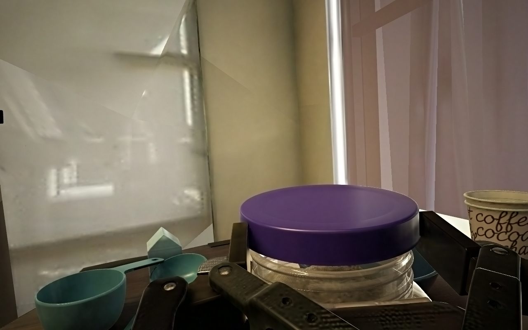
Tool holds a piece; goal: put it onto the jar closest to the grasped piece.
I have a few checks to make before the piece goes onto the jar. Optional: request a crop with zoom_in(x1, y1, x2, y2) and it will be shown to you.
zoom_in(150, 50, 430, 330)
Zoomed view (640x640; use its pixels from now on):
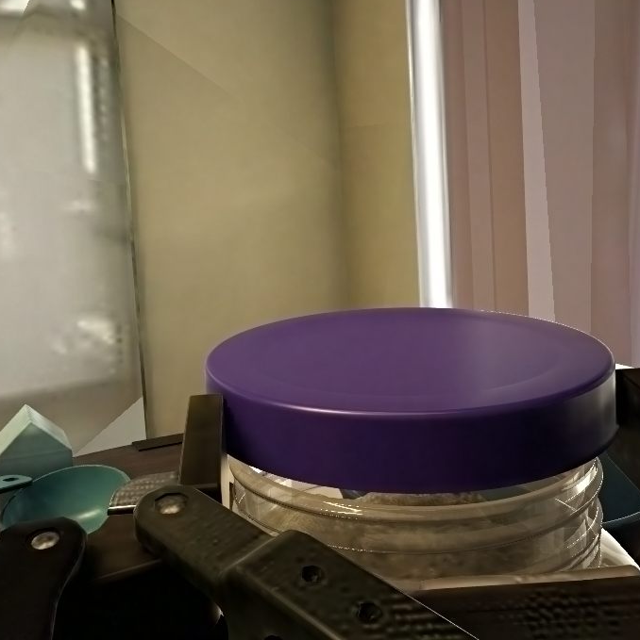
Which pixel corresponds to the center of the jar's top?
x=407, y=434
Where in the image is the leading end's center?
x=401, y=404
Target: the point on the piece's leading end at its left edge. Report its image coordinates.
x=210, y=404
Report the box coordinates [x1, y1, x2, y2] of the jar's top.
[232, 390, 596, 507]
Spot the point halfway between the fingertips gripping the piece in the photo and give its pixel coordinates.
x=402, y=394
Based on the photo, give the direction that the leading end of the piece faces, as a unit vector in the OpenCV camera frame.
[0.06, 0.99, 0.14]
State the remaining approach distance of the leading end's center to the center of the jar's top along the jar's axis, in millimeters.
7.8 mm
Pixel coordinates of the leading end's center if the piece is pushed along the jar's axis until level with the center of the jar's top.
x=402, y=436
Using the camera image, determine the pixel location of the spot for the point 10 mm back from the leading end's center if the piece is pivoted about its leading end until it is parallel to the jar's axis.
x=399, y=364
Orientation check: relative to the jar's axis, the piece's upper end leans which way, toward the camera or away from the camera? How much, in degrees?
4° toward
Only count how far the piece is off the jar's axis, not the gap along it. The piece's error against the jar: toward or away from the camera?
Toward
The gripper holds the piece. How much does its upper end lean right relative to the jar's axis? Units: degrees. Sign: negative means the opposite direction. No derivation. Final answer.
0
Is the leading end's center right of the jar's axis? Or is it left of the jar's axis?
left
